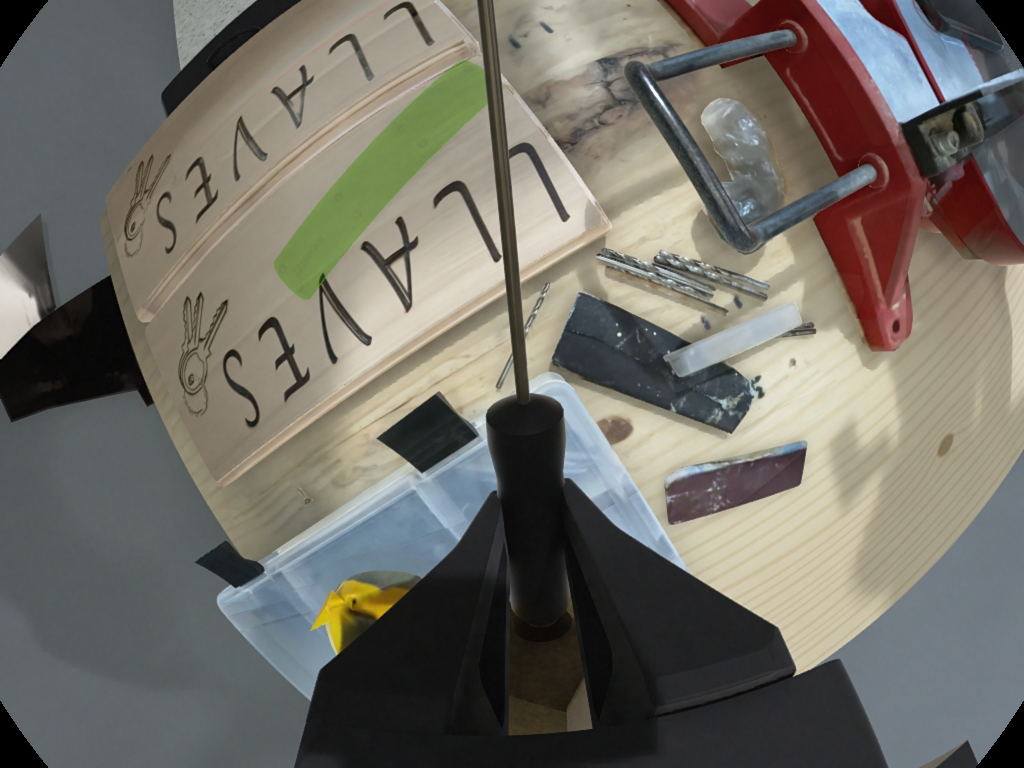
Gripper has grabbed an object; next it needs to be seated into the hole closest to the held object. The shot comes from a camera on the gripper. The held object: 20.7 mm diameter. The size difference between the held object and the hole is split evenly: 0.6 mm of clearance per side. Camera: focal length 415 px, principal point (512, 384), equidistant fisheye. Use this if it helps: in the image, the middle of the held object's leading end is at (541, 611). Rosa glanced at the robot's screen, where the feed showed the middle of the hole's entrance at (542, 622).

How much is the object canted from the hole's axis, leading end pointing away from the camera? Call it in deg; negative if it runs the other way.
19
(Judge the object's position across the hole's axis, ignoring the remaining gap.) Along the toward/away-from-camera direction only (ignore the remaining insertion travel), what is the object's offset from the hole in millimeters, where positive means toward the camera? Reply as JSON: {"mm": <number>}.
{"mm": -1.6}
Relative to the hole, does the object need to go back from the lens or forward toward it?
Forward toward the lens, 1.6 mm.
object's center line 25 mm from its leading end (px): (538, 573)
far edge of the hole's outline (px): (540, 604)
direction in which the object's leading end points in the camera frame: [0.09, 0.88, 0.47]
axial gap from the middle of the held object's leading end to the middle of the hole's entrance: 4.2 mm
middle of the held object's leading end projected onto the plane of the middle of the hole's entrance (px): (541, 619)
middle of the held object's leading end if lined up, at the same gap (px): (541, 614)
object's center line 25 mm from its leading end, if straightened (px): (536, 556)
